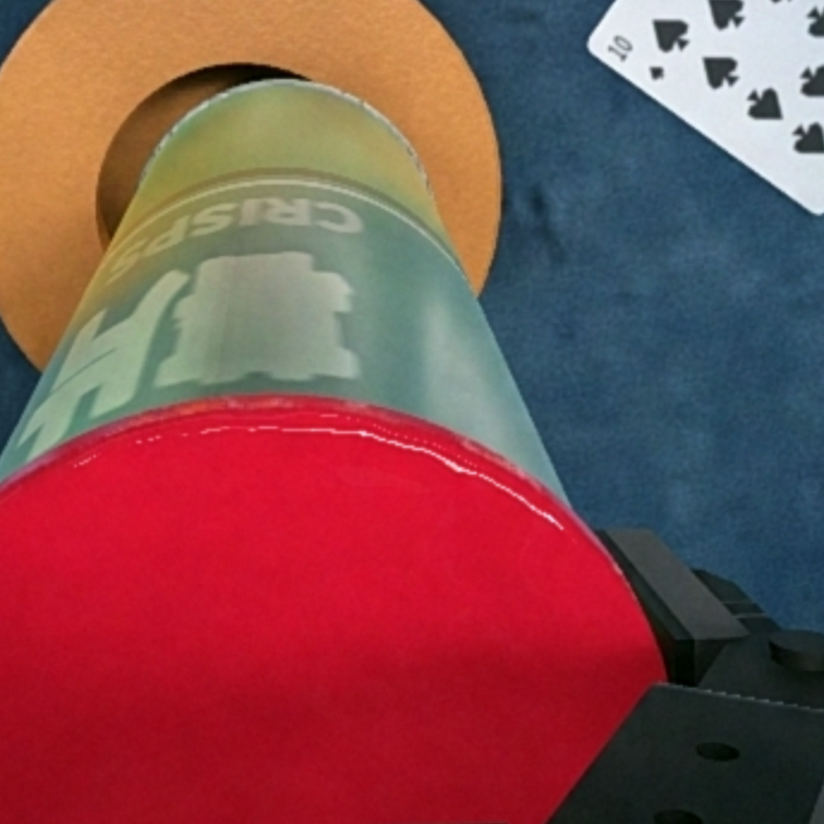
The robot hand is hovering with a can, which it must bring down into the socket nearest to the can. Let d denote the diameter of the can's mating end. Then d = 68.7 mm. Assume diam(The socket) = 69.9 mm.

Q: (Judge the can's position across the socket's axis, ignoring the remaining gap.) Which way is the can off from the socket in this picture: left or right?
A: right

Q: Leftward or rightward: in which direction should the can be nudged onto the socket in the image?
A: Leftward

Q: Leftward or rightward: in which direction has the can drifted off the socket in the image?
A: Rightward

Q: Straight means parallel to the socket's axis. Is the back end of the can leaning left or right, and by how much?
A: Left, 6.0°

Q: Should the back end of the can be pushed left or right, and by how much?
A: Right, 6.0°
